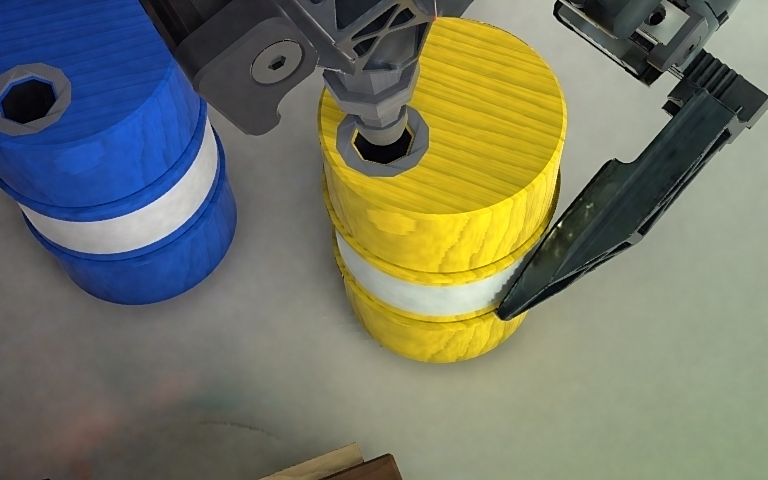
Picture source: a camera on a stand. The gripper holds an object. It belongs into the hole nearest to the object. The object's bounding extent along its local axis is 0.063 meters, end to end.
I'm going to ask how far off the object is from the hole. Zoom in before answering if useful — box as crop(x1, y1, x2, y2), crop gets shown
crop(290, 50, 480, 240)
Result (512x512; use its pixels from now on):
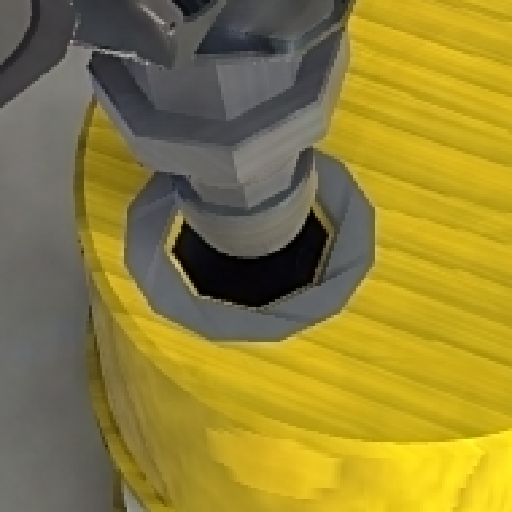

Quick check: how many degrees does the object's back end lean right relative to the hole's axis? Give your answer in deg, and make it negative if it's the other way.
-4

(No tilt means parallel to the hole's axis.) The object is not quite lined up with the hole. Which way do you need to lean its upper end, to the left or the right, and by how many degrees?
To the right, 4°

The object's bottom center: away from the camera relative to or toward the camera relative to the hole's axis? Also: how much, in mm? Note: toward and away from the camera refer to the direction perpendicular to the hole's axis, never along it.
1.8 mm toward

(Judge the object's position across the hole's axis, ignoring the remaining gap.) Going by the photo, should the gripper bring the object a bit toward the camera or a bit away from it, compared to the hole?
A bit away from the camera, 1.8 mm.

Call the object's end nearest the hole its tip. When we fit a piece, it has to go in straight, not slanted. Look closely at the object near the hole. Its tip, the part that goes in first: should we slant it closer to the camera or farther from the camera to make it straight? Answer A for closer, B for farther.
A

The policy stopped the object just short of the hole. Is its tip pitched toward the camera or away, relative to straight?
Its tip is pitched away from the camera.

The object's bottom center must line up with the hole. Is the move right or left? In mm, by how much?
0.4 mm left
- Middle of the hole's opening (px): [249, 237]
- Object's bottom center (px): [251, 211]
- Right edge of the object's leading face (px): [311, 204]
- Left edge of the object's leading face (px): [191, 218]
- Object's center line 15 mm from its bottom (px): [230, 109]
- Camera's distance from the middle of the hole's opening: 24.1 cm

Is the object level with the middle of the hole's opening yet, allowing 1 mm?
No
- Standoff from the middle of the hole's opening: 6.3 mm
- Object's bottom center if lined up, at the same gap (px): [246, 195]
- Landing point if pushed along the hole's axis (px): [255, 253]
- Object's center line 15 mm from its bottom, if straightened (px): [243, 103]
